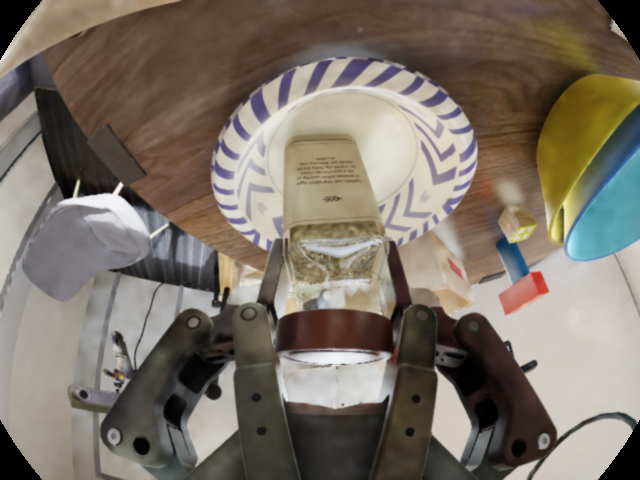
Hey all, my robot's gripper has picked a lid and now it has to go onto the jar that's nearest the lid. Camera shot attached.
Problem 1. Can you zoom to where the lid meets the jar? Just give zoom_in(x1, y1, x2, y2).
zoom_in(200, 200, 420, 420)
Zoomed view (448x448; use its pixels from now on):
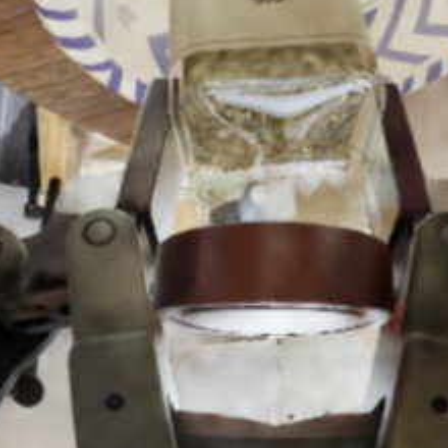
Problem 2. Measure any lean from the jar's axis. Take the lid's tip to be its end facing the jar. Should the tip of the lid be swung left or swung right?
It should be swung left.
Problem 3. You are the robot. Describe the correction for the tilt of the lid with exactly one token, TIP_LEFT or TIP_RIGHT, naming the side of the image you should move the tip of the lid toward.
TIP_LEFT
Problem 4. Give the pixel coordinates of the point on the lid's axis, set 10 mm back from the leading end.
(272, 311)
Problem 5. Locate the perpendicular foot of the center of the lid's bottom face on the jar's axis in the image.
(292, 264)
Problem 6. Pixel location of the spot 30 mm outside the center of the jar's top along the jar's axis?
(308, 397)
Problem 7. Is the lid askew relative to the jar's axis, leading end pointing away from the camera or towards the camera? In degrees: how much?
1 degree away
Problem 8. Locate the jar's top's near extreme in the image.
(288, 215)
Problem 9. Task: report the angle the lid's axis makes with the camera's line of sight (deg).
75
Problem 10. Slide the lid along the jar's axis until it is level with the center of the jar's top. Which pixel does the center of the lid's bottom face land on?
(271, 239)
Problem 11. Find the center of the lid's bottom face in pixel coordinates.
(273, 258)
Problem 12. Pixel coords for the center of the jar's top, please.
(290, 246)
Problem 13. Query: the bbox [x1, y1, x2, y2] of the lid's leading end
[156, 219, 390, 283]
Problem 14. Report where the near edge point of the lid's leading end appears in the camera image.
(266, 219)
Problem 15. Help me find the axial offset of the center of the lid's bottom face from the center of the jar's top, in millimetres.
3.7
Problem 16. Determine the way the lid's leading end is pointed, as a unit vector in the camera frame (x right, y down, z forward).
[0.04, -0.82, 0.57]
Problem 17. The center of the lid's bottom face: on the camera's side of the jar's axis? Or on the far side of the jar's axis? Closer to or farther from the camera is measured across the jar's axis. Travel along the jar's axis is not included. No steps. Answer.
camera's side
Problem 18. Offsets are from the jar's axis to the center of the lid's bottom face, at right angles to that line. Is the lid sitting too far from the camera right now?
No
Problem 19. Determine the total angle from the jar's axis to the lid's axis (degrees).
7
